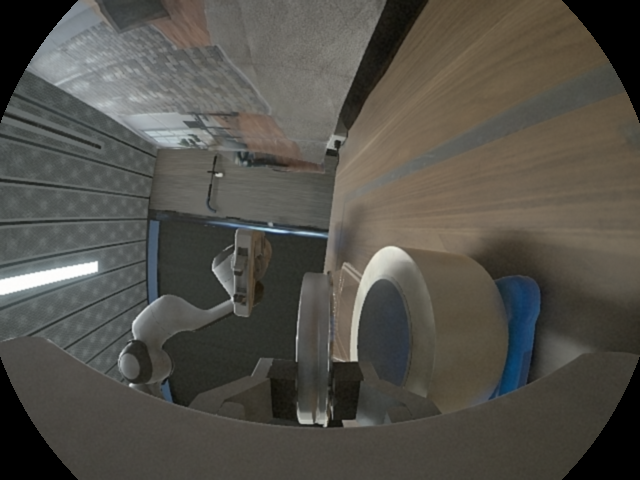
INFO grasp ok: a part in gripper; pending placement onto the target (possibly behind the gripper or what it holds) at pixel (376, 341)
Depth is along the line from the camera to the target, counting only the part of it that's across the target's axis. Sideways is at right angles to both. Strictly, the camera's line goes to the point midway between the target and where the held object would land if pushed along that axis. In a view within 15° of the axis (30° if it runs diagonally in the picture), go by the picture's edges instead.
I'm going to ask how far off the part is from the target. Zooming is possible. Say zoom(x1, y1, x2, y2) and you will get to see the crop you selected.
zoom(240, 130, 590, 480)
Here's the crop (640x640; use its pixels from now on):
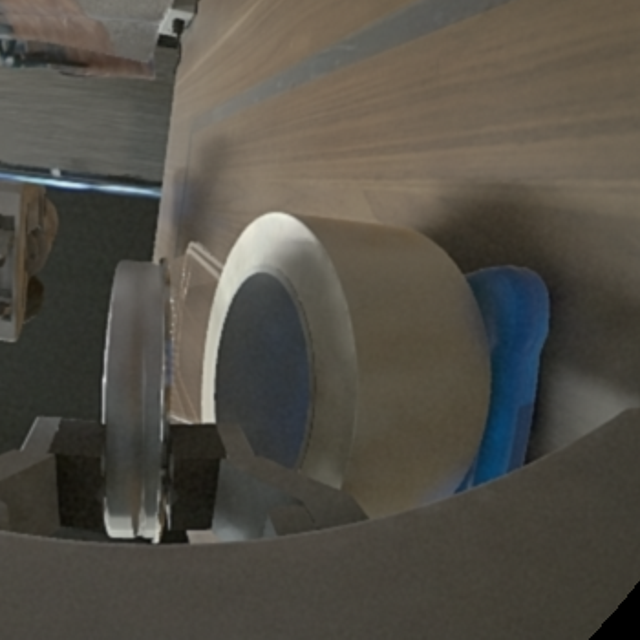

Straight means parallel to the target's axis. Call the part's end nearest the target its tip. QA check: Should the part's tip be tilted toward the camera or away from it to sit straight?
The tip should be tilted 8° away from the camera.

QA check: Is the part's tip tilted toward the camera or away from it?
The tip is tilted 8° toward the camera.

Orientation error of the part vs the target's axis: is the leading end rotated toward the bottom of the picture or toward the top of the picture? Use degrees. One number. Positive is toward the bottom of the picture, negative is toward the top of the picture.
-1

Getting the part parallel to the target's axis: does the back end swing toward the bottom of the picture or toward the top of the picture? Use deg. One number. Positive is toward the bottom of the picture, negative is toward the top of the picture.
-1

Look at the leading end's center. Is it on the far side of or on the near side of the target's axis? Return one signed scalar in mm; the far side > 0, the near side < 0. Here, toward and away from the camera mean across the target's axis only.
-6.0

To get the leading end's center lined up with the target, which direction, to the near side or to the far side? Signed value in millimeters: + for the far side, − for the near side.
6.0

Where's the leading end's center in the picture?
[161, 400]

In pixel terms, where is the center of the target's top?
[250, 387]

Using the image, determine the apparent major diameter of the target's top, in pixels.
351 px

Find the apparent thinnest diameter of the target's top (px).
151 px

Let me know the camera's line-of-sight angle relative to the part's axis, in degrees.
86 degrees

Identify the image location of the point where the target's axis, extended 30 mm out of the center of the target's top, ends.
[160, 385]

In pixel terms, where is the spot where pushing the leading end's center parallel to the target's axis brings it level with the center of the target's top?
[257, 400]

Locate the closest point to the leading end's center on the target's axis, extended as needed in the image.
[158, 385]

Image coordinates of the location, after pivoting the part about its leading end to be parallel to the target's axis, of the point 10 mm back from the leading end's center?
[127, 398]

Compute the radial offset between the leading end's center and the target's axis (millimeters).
7.5 mm
